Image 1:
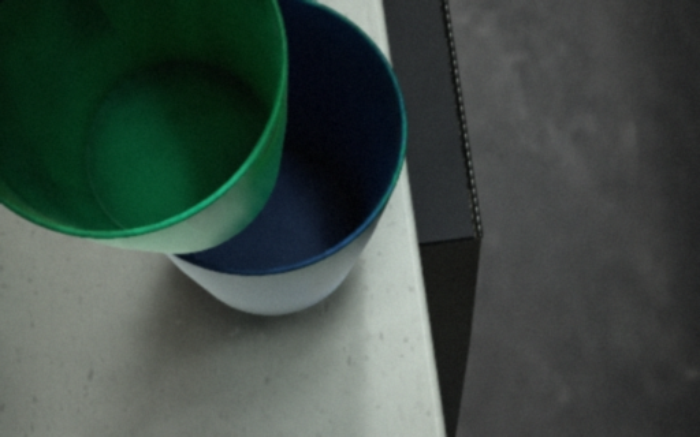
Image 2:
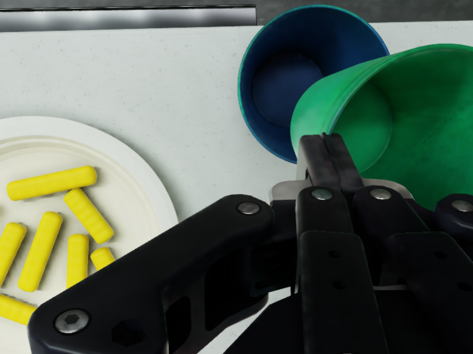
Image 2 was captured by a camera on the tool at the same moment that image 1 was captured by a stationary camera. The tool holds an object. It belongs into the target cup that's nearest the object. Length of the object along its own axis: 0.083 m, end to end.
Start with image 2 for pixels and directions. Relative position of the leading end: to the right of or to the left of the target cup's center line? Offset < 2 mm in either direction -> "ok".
Right
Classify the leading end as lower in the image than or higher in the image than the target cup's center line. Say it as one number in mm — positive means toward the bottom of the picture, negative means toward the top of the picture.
+19.0
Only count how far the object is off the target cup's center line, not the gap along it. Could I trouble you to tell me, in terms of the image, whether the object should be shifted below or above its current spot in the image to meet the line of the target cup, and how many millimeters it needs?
Above, 19.0 mm
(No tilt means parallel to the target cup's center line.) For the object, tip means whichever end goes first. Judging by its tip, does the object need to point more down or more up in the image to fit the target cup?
down
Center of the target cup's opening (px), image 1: (255, 130)
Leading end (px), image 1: (180, 155)
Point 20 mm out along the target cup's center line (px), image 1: (250, 102)
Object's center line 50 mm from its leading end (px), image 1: (141, 103)
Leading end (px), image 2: (342, 127)
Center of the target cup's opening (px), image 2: (317, 87)
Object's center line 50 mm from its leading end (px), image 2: (389, 148)
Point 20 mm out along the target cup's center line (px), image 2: (327, 86)
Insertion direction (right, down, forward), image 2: [-0.08, -0.15, 0.99]
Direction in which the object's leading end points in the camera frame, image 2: [-0.17, -0.25, 0.95]
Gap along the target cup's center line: 12.1 mm
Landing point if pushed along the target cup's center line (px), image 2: (335, 125)
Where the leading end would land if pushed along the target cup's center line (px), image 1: (184, 171)
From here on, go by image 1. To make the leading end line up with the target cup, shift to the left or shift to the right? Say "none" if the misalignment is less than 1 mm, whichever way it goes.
Right
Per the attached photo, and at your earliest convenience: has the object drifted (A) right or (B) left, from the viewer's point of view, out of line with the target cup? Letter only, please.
B
